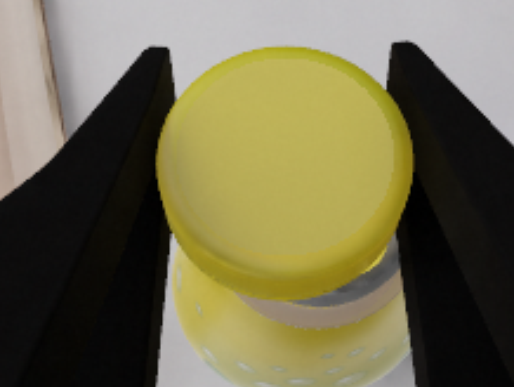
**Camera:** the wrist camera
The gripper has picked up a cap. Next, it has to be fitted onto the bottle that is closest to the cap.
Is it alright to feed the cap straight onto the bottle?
Not yet. Move the cap 5 mm to the right and 2 mm toward the bottom of the picture. Then slide it straight on.
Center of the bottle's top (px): (324, 208)
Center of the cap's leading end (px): (283, 191)
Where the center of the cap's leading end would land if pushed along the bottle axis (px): (283, 195)
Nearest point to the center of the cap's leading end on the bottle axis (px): (325, 204)
